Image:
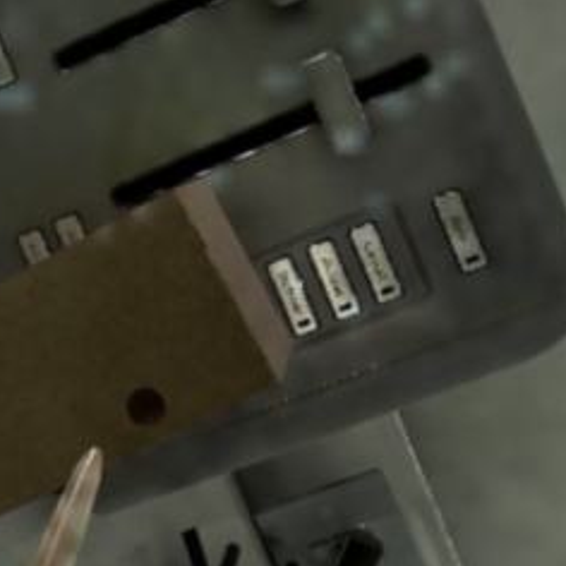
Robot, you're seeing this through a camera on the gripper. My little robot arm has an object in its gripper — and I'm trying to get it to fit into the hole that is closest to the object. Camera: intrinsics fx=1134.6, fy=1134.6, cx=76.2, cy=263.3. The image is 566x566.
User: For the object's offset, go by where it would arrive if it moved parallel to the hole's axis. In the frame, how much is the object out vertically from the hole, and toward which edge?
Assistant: 1.7 mm, toward the bottom edge
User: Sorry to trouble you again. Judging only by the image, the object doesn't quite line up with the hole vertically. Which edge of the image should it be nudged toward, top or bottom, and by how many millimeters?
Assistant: Top, 1.7 mm
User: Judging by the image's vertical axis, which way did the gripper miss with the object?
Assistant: Down
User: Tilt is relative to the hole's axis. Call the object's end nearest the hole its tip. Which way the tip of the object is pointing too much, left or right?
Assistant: It points too much to the left.
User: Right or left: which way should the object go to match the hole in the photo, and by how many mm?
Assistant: Right, 4.0 mm
